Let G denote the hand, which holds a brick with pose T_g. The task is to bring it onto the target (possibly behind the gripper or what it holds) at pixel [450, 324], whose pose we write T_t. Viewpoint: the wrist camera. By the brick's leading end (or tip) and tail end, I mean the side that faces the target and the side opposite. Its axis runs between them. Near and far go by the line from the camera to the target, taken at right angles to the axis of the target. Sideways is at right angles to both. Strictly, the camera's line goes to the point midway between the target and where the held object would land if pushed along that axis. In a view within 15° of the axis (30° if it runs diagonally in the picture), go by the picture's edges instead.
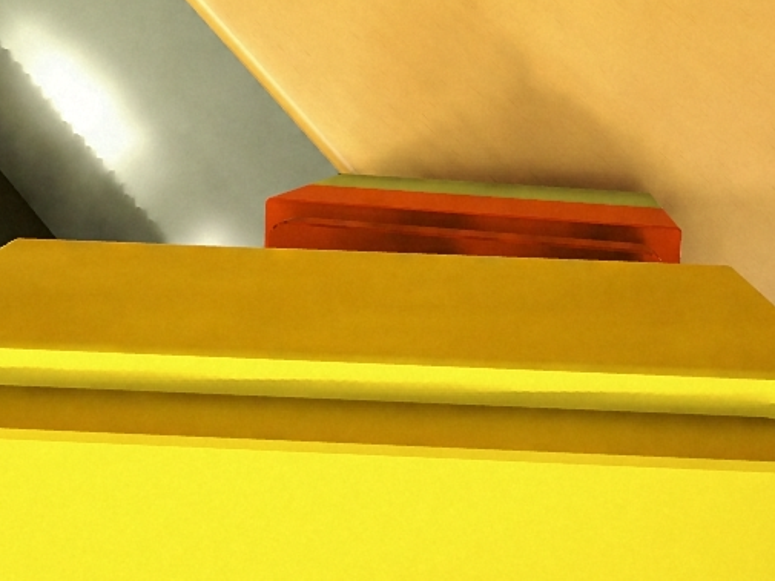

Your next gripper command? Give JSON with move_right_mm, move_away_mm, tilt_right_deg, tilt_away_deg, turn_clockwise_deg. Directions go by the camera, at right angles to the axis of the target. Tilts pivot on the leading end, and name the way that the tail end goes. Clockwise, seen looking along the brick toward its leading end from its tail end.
{"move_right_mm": 3.3, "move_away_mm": 2.8, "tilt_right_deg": -14, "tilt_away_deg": -2, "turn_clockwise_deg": -1}
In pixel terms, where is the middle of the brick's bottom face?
(367, 410)
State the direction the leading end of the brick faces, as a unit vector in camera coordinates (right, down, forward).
[0.03, -0.20, 0.98]
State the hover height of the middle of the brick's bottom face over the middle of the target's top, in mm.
38.0 mm
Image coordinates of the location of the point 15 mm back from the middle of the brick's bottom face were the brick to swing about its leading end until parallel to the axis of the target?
(308, 501)
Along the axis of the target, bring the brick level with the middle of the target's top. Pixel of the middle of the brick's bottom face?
(440, 297)
